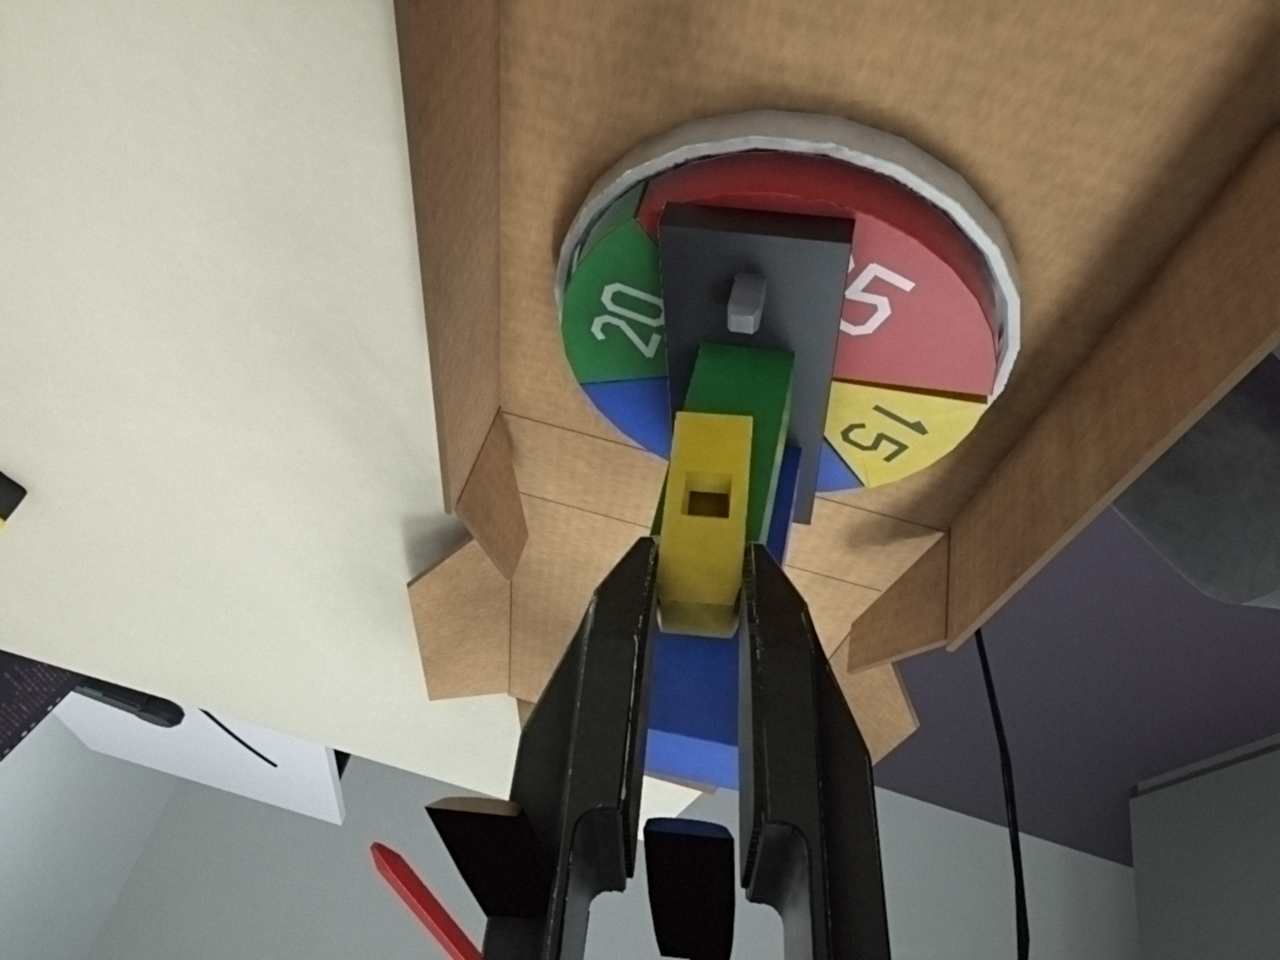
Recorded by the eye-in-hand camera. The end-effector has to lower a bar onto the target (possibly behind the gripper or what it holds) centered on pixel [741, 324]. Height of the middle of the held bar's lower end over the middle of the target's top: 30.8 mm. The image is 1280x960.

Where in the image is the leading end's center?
(713, 436)

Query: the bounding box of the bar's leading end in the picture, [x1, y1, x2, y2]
[676, 410, 752, 461]

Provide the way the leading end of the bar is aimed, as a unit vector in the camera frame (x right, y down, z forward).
[0.12, -0.81, 0.58]

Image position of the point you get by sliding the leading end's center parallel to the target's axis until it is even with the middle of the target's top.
(741, 322)

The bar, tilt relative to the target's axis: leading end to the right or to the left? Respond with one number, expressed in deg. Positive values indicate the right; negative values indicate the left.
-6

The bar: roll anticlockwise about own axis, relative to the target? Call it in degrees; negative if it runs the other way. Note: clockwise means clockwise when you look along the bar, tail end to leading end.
-2

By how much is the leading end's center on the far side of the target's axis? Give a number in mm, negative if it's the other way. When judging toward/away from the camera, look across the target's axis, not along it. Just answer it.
-0.5

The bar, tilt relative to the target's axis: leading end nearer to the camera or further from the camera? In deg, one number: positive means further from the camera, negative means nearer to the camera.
1

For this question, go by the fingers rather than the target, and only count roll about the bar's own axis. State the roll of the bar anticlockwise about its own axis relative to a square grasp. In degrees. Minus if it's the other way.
1

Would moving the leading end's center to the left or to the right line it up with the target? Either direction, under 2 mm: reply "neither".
neither

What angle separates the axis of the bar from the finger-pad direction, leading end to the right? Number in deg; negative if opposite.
3
